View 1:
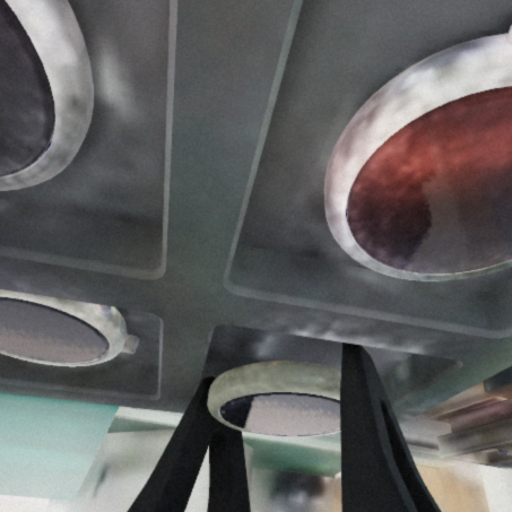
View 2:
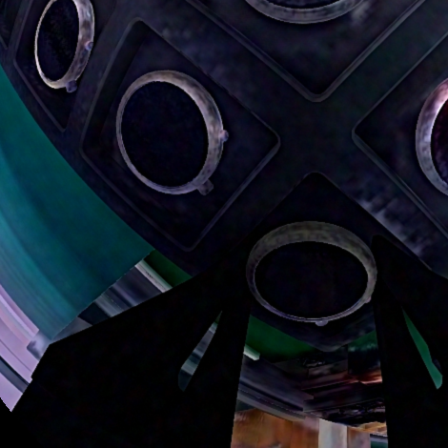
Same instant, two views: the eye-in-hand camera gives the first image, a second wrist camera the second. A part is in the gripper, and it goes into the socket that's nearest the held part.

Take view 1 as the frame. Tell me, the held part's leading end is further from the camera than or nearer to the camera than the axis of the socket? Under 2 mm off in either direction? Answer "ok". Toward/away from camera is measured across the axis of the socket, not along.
Nearer
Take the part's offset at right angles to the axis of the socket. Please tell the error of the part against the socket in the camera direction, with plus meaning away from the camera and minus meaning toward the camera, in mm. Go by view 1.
-3.3 mm
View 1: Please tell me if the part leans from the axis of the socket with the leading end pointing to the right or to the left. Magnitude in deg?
Left, 1°
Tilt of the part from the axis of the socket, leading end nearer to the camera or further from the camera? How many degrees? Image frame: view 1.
Further, 1°
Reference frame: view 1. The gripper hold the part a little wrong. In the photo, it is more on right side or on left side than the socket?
Left side
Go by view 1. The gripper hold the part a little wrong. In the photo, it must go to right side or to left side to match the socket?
Right side
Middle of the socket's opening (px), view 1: (308, 386)
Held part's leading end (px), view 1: (287, 389)
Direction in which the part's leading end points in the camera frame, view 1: [0.03, -0.82, 0.57]
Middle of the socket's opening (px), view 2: (322, 277)
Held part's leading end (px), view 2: (311, 270)
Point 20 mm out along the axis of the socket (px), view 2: (321, 320)
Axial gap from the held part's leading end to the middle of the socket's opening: 2.1 mm
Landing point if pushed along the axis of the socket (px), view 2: (311, 266)
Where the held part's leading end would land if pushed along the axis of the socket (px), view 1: (288, 382)
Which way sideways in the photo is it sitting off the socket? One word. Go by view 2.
left
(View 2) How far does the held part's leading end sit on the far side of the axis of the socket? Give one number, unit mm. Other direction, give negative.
-5.6
